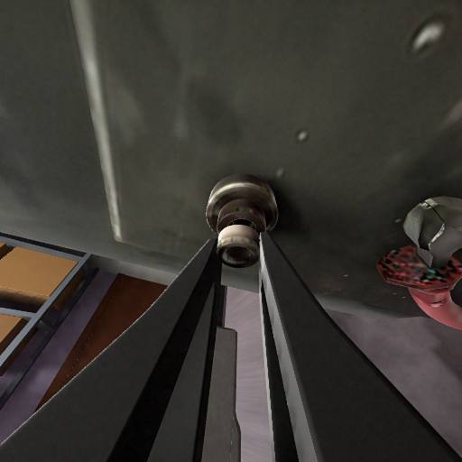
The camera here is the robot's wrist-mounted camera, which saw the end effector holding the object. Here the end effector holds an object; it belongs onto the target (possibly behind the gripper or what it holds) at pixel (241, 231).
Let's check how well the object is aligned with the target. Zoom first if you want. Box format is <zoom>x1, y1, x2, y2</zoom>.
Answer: <zoom>200, 180, 300, 280</zoom>
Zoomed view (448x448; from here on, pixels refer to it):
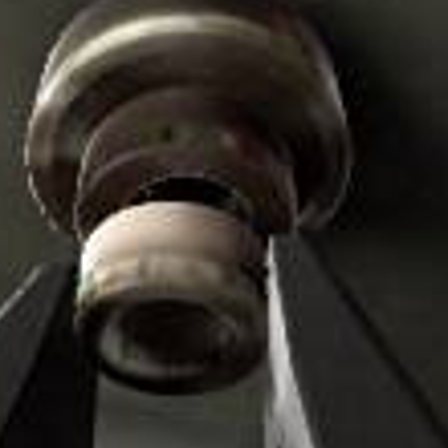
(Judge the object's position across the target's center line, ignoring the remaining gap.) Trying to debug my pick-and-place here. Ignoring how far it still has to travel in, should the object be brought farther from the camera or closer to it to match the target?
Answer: Closer
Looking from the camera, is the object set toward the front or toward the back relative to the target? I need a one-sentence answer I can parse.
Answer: It is set toward the back.
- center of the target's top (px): [184, 231]
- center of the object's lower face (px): [176, 262]
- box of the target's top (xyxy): [73, 144, 299, 302]
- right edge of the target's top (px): [299, 234]
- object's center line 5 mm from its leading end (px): [174, 307]
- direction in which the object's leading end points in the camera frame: [0.07, -0.70, 0.71]
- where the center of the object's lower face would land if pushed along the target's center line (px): [176, 255]
